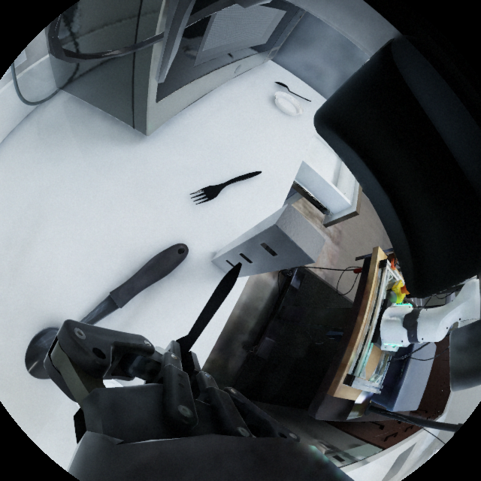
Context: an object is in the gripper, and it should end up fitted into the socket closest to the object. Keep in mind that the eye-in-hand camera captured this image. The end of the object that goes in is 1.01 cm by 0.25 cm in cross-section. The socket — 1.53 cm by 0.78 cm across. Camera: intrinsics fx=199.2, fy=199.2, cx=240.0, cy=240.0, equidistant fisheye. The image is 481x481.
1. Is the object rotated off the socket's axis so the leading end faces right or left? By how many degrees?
3 degrees left
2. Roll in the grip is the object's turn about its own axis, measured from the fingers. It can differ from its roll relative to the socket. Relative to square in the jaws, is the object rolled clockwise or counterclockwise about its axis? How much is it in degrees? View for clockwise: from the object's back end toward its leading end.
Hard to tell from this view: probably between 2 degrees clockwise and 45 degrees counterclockwise. A closer look or another angle would help.
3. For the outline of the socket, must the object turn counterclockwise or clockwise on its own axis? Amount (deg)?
Can't tell exactly from this view: probably between 44 degrees clockwise and 4 degrees counterclockwise. A closer look or another angle would help.
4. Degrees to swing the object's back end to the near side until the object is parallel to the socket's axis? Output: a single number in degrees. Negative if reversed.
-12
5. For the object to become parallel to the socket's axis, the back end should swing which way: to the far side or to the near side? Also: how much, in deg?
12 degrees to the far side
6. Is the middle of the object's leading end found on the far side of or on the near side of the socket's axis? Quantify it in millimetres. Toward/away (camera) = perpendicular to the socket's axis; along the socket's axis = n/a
Hard to tell from this view: probably between 1.0 mm to the near side and 11.0 mm to the far side. I'd look again from closer, or from another side.
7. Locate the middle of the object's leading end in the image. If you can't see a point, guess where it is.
(240, 263)
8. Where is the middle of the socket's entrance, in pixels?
(246, 258)
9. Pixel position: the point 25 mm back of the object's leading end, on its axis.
(228, 282)
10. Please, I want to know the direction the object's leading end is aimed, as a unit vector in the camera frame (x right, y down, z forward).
[0.46, -0.66, 0.59]
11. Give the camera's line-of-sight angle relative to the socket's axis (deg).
69
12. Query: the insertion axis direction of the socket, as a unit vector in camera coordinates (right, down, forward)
[0.55, -0.73, 0.42]
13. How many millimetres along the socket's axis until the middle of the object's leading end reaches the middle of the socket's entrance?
5.1 mm
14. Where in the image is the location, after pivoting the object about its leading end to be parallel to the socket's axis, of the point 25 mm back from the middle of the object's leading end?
(226, 282)
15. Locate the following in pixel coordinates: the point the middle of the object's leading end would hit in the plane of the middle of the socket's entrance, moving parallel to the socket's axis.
(243, 259)
